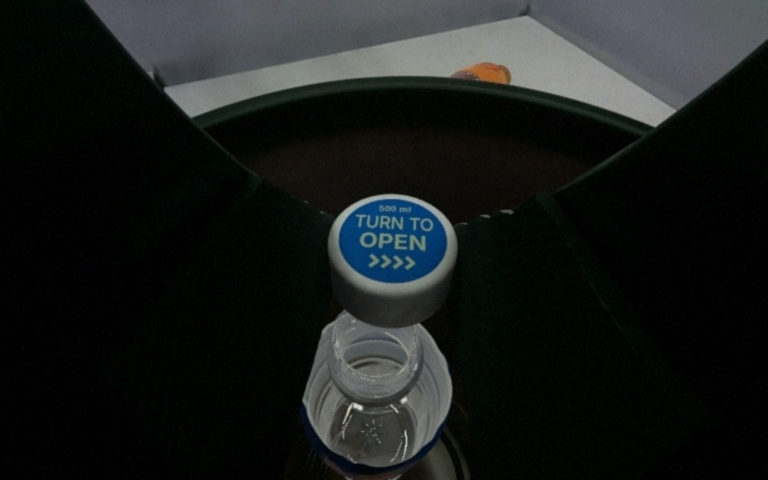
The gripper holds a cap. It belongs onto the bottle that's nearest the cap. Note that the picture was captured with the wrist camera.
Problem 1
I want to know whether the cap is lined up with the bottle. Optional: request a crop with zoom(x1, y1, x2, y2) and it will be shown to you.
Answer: zoom(260, 140, 520, 400)
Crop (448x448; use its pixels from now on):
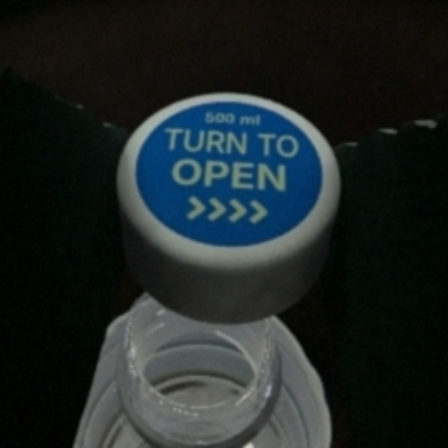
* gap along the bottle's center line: 17 mm
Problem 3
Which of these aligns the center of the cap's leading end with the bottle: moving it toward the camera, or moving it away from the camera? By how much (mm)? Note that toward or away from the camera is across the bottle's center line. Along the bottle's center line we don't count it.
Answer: toward, 10 mm
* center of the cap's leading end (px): (225, 229)
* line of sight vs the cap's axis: 34°
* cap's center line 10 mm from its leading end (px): (227, 189)
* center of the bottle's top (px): (199, 337)
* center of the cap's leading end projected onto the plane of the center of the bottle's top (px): (221, 281)
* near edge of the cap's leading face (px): (221, 325)
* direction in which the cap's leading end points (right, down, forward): [-0.02, 0.63, 0.78]
